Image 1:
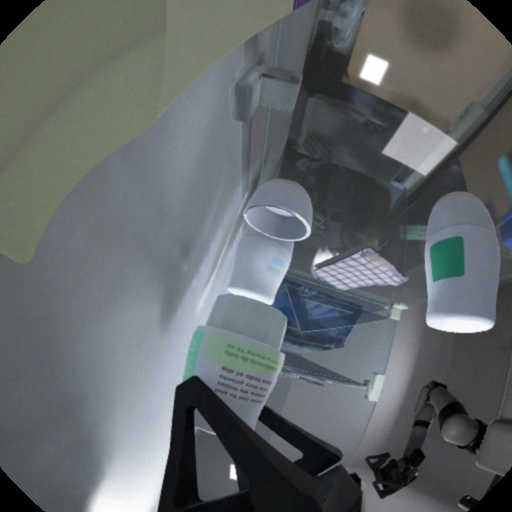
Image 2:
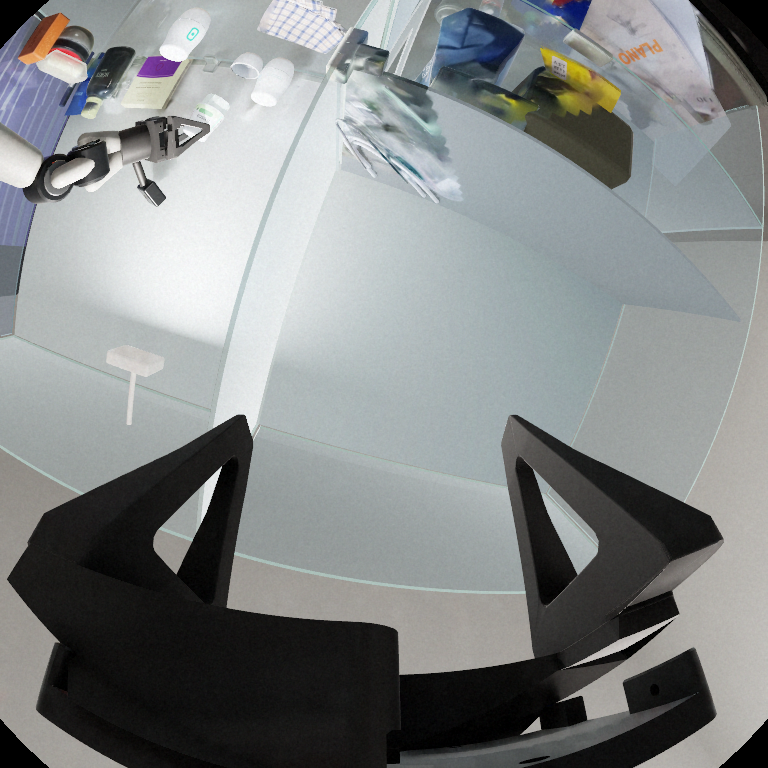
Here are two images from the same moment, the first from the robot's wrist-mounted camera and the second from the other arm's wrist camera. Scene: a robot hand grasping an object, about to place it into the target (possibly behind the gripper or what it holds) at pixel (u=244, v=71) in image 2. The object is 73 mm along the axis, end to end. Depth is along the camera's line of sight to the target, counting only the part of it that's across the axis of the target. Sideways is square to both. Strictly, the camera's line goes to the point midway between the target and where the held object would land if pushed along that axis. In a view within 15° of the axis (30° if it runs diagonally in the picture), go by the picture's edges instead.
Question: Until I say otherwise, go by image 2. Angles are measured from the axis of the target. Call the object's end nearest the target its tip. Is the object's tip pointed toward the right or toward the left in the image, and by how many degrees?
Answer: Toward the right, 10°
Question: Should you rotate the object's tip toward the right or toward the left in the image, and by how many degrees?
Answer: Toward the left, 10°
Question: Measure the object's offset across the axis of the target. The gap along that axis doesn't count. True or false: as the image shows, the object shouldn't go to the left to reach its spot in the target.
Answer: True
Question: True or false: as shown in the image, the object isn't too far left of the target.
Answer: False
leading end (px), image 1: (251, 310)
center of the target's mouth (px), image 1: (276, 224)
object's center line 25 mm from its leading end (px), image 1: (238, 349)
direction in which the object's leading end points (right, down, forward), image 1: [0.30, -0.82, 0.50]
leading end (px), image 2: (218, 100)
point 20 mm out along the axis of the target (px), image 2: (239, 80)
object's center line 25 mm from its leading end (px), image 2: (210, 112)
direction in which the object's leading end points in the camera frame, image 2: [0.51, -0.84, -0.16]
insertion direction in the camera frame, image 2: [0.32, -0.92, -0.20]
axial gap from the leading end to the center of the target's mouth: 68.5 mm
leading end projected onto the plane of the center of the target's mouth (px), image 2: (236, 69)
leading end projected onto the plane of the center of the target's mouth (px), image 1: (282, 216)
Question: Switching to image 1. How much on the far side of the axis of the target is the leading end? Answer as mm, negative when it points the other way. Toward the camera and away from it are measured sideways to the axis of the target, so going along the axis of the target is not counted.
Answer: -15.8
